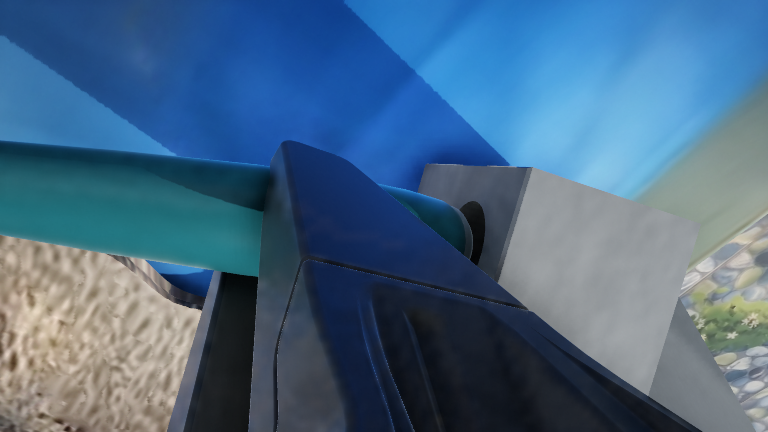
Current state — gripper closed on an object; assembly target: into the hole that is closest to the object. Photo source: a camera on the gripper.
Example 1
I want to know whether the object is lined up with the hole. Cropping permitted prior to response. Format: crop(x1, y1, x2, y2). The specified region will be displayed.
crop(190, 20, 600, 430)
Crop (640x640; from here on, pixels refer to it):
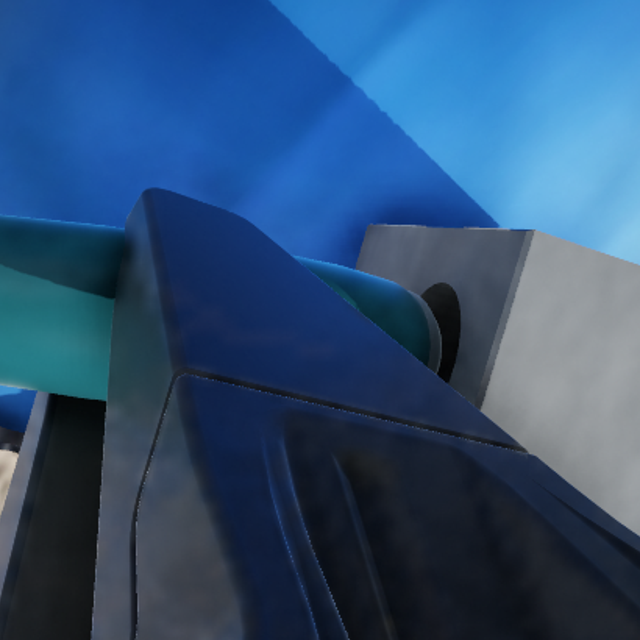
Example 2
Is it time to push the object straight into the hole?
No. Swing the object's rear end 6° toward the top of the picture and 21° further from the camera, pivoting on its leading end. Then guide it straight in.
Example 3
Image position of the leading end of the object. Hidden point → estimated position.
[408, 352]
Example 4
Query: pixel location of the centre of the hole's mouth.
[421, 357]
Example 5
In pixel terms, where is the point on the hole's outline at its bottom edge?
[400, 432]
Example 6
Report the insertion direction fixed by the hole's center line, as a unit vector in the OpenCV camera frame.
[0.93, 0.27, 0.26]
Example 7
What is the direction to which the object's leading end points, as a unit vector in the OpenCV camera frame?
[0.80, 0.12, 0.59]
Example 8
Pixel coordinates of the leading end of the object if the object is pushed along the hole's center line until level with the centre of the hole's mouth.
[422, 356]
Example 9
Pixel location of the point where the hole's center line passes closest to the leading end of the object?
[407, 353]
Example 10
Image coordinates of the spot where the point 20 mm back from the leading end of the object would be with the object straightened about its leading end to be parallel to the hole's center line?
[238, 303]
